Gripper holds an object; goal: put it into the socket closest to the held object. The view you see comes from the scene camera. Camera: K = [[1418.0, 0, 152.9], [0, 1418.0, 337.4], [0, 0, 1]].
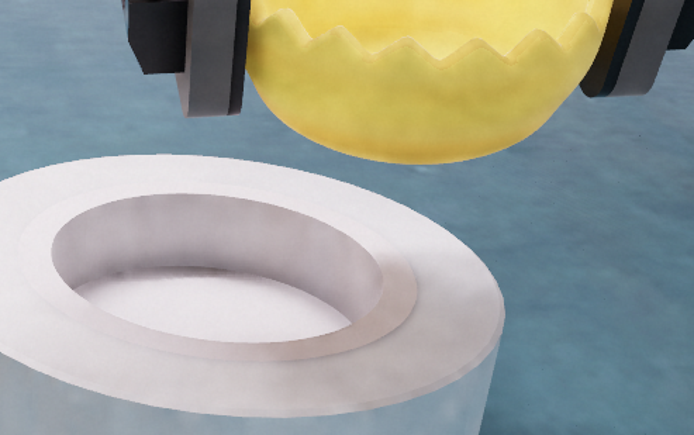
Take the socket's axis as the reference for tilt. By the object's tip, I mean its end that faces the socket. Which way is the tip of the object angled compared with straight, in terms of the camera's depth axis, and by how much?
Away from the camera, 7°

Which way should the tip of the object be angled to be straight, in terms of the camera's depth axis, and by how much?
Toward the camera, 7°

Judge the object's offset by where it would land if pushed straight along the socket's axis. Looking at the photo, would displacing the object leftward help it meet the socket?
Yes

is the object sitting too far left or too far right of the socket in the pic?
too far right

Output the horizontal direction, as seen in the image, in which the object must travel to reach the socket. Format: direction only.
left

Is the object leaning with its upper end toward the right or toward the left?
Its upper end is leaning toward the left.
